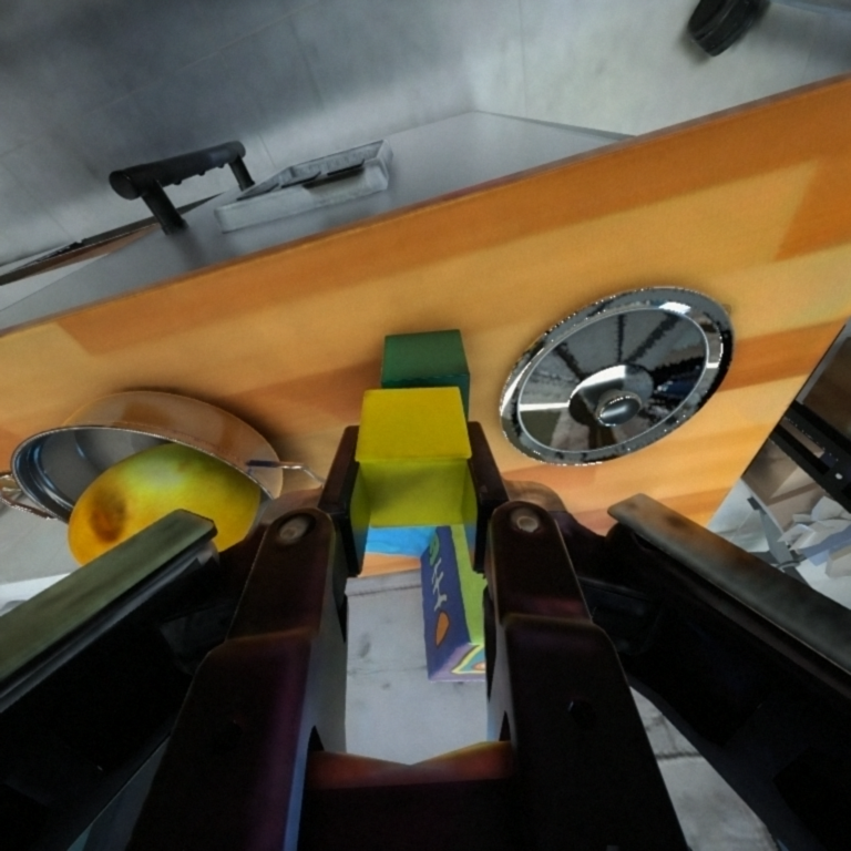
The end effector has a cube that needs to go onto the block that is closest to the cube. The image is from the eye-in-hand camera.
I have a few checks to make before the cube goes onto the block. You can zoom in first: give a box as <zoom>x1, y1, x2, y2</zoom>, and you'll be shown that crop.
<zoom>300, 320, 530, 550</zoom>
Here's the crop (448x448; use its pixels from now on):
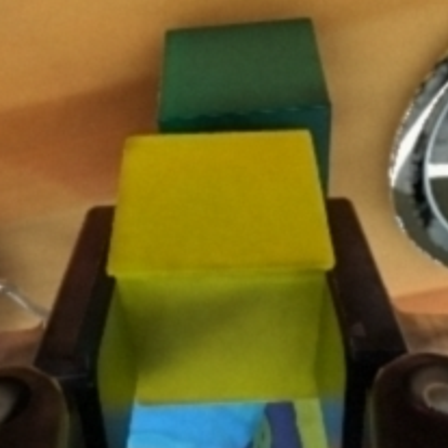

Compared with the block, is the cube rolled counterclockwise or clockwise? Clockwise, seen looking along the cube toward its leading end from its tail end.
clockwise

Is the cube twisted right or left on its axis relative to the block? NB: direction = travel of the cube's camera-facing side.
right

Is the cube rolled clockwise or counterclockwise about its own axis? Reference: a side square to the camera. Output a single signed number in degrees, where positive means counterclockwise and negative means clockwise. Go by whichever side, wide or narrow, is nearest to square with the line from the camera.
+1

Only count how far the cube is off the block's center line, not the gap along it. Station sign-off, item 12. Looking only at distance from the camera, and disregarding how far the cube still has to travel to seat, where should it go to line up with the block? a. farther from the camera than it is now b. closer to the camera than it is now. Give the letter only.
a

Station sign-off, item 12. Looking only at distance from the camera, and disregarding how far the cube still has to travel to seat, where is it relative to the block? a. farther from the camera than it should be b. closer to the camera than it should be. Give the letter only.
b

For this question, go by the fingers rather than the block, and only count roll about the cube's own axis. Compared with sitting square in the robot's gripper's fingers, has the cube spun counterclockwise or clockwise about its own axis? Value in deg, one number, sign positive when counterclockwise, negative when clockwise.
0

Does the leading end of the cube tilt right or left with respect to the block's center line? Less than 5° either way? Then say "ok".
ok

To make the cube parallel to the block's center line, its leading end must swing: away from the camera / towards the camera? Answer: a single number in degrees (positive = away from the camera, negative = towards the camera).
-1
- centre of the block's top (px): [248, 178]
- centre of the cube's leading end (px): [221, 204]
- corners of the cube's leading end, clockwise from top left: [125, 133], [310, 127], [301, 262], [148, 268]
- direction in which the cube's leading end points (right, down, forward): [-0.04, -0.68, 0.73]
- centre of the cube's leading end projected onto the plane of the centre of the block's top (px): [220, 176]
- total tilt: 1°
